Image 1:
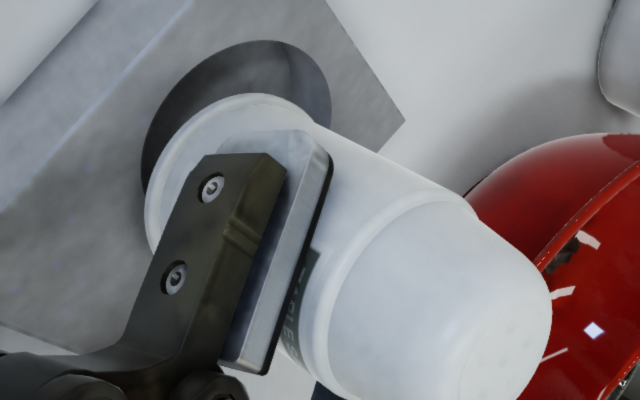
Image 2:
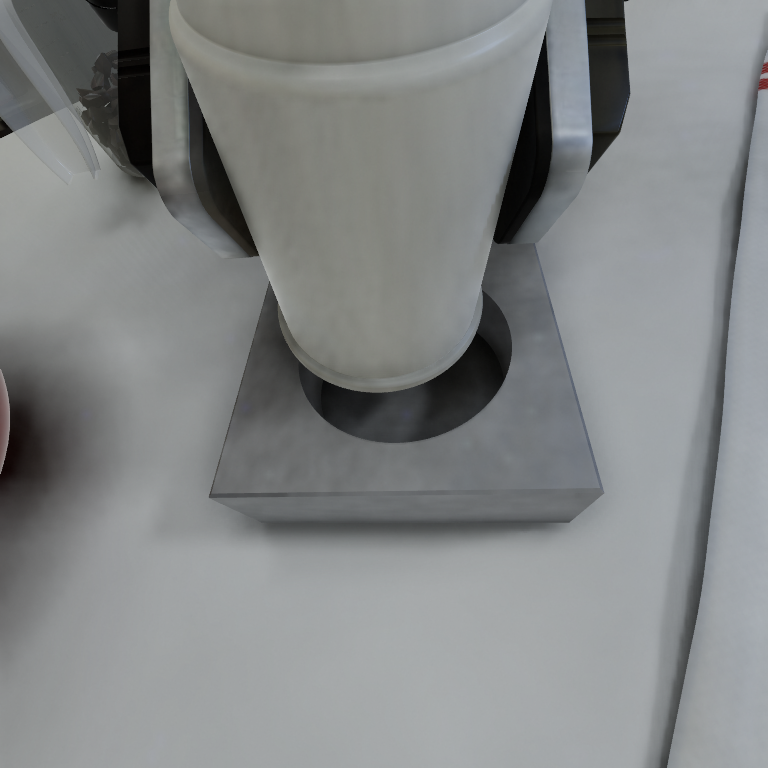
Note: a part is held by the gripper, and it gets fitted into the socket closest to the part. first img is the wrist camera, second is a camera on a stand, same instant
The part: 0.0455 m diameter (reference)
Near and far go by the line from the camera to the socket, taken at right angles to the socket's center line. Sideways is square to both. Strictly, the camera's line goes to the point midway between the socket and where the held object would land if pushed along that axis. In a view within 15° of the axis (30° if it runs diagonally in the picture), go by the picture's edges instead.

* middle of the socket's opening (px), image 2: (400, 343)
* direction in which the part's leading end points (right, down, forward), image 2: [0.05, 0.41, 0.91]
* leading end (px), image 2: (379, 301)
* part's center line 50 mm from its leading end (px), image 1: (400, 296)
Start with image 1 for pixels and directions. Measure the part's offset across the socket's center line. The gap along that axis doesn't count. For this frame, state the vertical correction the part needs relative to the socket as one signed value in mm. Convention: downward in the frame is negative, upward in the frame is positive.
+8.4 mm
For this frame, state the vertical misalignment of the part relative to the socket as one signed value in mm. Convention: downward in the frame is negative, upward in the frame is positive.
-8.4 mm
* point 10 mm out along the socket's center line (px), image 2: (393, 313)
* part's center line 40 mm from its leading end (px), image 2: (361, 111)
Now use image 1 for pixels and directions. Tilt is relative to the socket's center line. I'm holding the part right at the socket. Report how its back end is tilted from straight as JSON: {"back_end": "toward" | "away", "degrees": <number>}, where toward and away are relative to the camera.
{"back_end": "toward", "degrees": 7}
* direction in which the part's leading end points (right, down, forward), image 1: [-0.61, -0.34, 0.71]
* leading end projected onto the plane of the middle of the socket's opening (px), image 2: (383, 317)
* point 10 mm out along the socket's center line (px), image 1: (269, 167)
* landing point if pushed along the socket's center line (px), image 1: (228, 183)
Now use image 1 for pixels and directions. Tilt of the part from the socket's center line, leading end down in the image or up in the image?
down
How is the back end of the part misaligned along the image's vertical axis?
Tilted up
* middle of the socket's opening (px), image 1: (243, 146)
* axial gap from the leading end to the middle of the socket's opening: 5.2 mm
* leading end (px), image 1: (240, 195)
